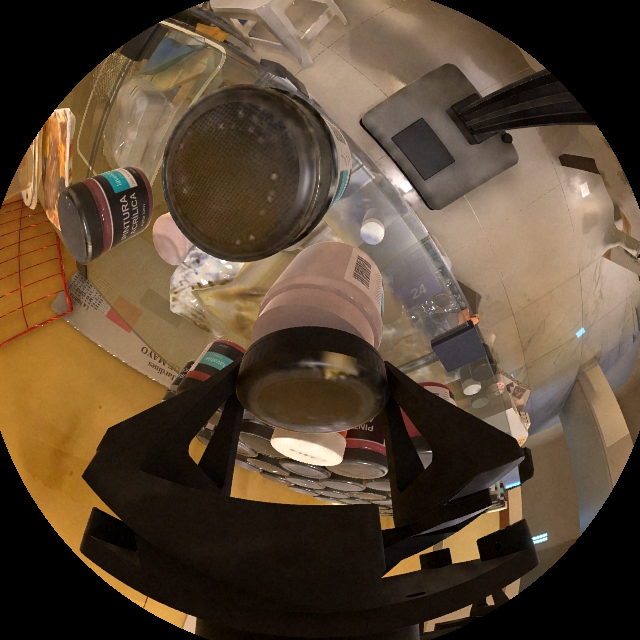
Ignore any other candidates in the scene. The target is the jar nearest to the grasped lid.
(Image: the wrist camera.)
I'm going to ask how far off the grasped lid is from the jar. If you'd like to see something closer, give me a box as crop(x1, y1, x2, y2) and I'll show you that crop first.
crop(200, 220, 420, 440)
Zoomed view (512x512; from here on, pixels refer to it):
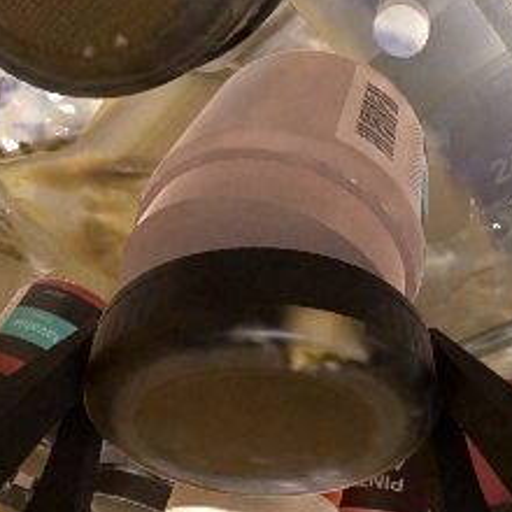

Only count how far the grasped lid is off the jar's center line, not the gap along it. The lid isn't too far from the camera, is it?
Yes, it is.

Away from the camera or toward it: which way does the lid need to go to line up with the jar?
toward

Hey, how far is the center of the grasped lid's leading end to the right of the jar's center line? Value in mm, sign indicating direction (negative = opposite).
5.6

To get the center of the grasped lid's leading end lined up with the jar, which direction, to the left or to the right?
left

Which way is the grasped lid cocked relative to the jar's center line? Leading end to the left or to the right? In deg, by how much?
13° left

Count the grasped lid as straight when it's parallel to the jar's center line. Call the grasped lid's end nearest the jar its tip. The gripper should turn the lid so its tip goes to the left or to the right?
So the tip goes to the right.
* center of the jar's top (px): (252, 318)
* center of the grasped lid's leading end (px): (262, 372)
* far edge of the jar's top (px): (229, 392)
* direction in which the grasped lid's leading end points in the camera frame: [0.01, -0.65, 0.76]
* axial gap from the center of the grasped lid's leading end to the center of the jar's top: 8.9 mm
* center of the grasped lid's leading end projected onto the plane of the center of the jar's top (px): (272, 340)
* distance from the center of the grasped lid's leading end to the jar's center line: 7.2 mm
